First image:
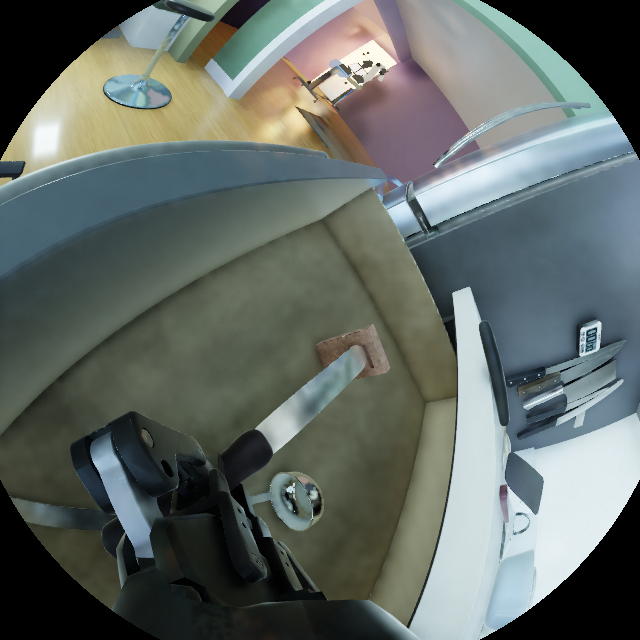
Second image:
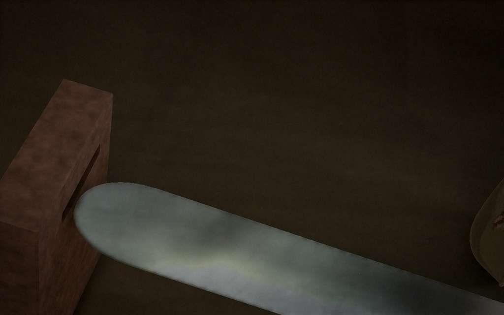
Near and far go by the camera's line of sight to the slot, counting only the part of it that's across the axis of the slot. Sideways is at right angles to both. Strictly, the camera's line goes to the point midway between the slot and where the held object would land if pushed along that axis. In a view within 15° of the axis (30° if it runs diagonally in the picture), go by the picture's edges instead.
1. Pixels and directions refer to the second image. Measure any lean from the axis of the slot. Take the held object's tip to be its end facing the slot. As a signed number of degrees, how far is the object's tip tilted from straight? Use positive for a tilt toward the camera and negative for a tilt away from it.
+6°
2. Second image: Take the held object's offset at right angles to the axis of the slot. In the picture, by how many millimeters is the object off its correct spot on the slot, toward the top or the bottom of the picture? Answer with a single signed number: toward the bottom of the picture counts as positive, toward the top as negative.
+6.2 mm
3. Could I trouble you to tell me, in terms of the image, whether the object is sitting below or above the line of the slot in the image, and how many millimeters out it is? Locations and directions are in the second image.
Below, 6.2 mm
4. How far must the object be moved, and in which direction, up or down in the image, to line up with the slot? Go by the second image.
6.2 mm up
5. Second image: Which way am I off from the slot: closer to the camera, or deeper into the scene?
Closer to the camera.
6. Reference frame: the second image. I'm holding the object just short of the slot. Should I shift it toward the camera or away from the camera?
I should shift it away from the camera.
